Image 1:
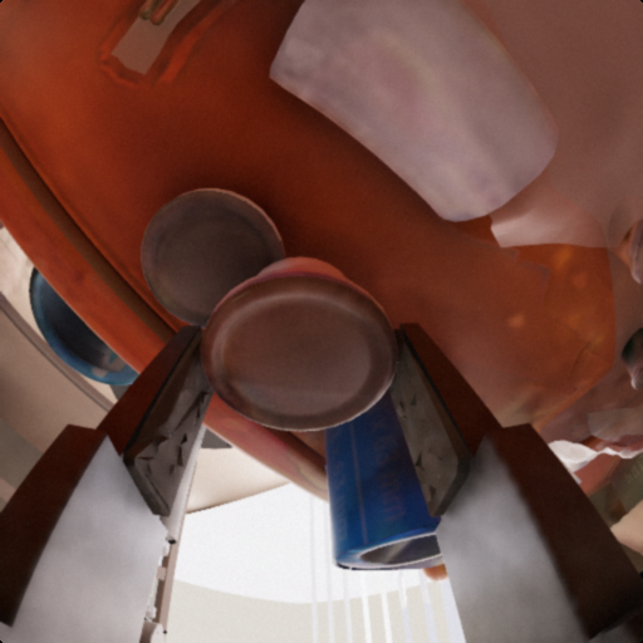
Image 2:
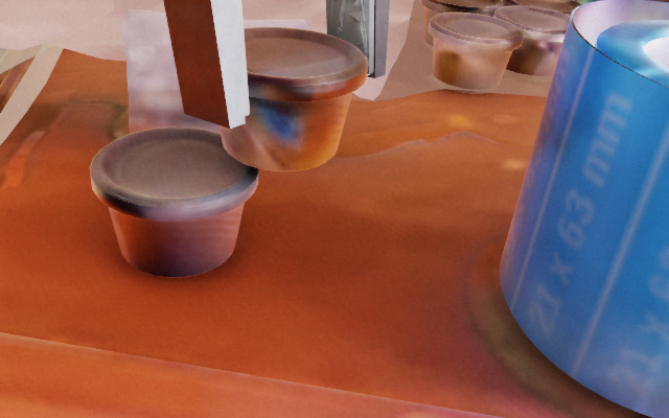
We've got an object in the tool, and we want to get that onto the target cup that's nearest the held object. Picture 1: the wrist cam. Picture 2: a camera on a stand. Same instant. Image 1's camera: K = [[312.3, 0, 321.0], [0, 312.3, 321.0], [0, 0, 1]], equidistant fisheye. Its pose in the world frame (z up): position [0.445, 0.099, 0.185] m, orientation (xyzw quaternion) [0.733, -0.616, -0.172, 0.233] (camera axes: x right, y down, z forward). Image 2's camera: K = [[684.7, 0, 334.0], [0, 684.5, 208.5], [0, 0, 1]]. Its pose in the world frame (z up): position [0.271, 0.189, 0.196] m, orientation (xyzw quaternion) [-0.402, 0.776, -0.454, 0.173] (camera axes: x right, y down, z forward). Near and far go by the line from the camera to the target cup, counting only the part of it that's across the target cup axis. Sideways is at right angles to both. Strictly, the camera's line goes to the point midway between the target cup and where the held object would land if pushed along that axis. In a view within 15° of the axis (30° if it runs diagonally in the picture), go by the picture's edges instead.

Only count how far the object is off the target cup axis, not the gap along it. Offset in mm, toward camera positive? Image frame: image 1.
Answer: -2.0 mm
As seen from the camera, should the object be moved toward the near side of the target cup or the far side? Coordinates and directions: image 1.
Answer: near
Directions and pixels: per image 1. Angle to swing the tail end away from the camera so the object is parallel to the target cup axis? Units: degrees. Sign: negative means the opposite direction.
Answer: 1
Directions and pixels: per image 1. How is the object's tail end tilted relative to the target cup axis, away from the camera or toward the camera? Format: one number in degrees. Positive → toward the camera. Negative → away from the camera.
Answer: 1
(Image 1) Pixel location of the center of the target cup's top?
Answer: [207, 268]
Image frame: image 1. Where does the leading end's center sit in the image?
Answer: [300, 308]
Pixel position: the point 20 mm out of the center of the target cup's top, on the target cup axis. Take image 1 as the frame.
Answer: [181, 307]
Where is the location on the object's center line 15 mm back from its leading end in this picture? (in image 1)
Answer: [299, 340]
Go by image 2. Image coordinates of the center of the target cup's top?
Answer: [176, 161]
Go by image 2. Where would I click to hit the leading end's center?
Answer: [280, 146]
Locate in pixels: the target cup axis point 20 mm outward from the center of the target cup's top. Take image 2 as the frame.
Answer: [174, 85]
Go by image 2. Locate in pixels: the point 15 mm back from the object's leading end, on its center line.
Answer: [282, 92]
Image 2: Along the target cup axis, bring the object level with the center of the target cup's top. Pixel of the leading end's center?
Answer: [279, 150]
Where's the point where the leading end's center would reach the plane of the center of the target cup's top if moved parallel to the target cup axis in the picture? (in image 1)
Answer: [300, 305]
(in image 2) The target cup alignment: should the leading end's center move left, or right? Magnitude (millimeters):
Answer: 26.2 mm left
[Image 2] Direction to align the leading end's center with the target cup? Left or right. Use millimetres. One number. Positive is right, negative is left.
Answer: -26.2
